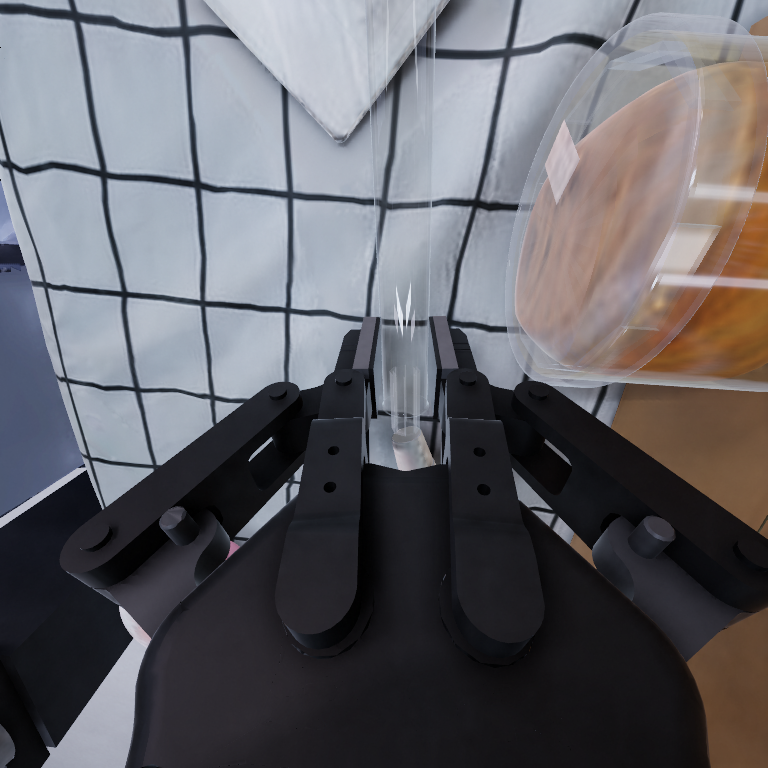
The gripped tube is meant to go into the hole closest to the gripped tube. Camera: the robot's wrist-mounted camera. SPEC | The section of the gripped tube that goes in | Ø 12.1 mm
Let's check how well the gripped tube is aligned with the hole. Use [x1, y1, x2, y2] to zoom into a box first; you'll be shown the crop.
[330, 340, 460, 470]
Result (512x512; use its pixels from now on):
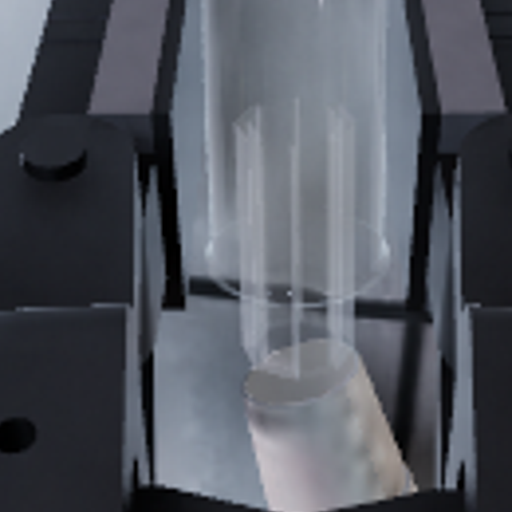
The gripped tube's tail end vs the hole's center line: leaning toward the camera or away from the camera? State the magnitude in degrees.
8 degrees toward
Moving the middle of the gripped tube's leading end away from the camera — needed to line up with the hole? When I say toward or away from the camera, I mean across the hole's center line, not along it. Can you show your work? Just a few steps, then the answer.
Leading end at (298,346), hole at (299,371)
Gap along the axis ≈ 4.3 mm
Pushed straight in, it lands at (307,377)
Its miss has a component of 8.0 px toward the camera
Scale that way ≈ 4.22 px/mm
Offset = 8.0 / 4.22 = 1.9 mm
Answer: yes
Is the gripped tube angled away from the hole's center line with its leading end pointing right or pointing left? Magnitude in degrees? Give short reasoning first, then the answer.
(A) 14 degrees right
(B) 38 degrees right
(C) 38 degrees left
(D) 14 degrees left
Leading end at (298,346)
30 mm back along its center line: (294,115)
If it were straight, that would be at (224,115)
The difference has a component of 66.5 px right
At about 9.25 px/mm, that's 66.5 / 9.25 = 7.2 mm
Its tail end leans asin(7.2 / 30) = 14° that way, so its leading end points left
Answer: D
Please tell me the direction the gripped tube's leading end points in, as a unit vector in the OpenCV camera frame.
[0.04, 0.88, 0.46]
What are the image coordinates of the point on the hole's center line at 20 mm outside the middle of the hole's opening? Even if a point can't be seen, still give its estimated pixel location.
(252,225)
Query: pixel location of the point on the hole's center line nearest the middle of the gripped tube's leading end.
(290,341)
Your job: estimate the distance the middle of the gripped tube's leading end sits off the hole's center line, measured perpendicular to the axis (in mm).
2.0
